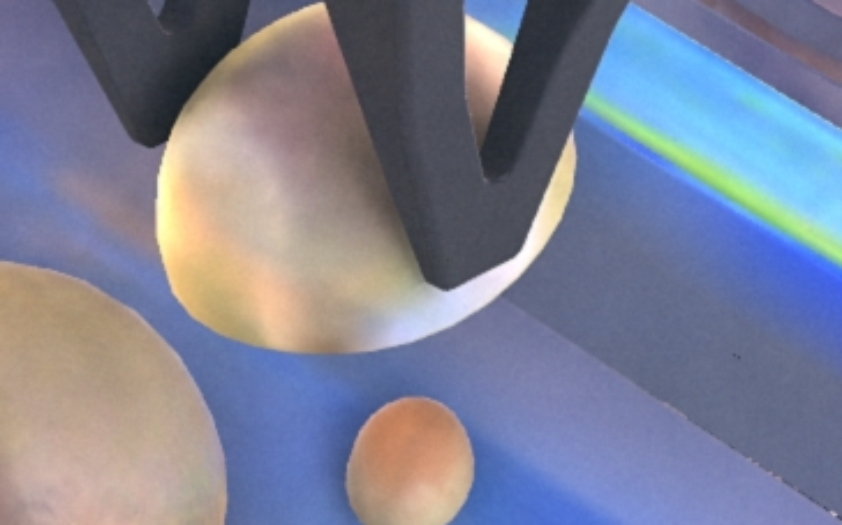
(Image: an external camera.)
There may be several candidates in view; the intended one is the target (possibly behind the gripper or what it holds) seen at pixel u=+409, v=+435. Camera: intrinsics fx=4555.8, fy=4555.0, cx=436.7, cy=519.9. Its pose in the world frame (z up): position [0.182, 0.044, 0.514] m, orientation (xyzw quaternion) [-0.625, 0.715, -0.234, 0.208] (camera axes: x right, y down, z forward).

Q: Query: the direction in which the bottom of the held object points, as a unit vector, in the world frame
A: [-0.13, -0.22, -0.97]
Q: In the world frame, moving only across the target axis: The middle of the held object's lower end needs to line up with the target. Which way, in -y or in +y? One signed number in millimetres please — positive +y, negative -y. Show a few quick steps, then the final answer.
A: Move right ≈ 4.8 mm, along [-0.11, -0.99, 0.00]
Move away from the camera ≈ 1.8 mm, along [0.99, -0.11, 0.00]
y: 4.8 × -0.99 + 1.8 × -0.11 = -5.0 mm
Answer: -5.0
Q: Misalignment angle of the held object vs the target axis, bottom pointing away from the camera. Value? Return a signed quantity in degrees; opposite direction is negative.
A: -6
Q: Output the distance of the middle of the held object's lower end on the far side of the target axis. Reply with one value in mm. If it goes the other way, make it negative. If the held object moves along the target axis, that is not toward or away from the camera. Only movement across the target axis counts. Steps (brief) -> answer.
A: Bottom at (368, 202), target at (409, 435)
Gap along the axis ≈ 52.3 mm
Pushed straight on, it lands at (375, 446)
Its miss has a component of 10.3 px toward the camera
Scale that way ≈ 5.68 px/mm
Offset = 10.3 / 5.68 = 1.8 mm
Answer: -1.8
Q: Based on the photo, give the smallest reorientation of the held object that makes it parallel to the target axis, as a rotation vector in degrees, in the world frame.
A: [13, -7, 0]
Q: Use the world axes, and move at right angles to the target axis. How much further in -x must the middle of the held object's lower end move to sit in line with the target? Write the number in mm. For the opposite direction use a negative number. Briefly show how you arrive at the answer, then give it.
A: Move right ≈ 4.8 mm, along [-0.11, -0.99, 0.00]
Move away from the camera ≈ 1.8 mm, along [0.99, -0.11, 0.00]
x: 4.8 × -0.11 + 1.8 × 0.99 = 1.3 mm
Answer: -1.3
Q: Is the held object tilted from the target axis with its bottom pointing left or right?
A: Right
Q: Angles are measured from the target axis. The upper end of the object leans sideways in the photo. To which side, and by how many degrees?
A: Left, 14°
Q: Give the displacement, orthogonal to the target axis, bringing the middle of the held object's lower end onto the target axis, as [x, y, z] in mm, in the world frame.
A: [1.3, -5.0, 0.0]
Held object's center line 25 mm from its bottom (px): (318, 63)
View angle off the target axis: 38°
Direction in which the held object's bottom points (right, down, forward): [0.24, 0.65, 0.72]
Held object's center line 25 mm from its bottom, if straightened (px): (365, 73)
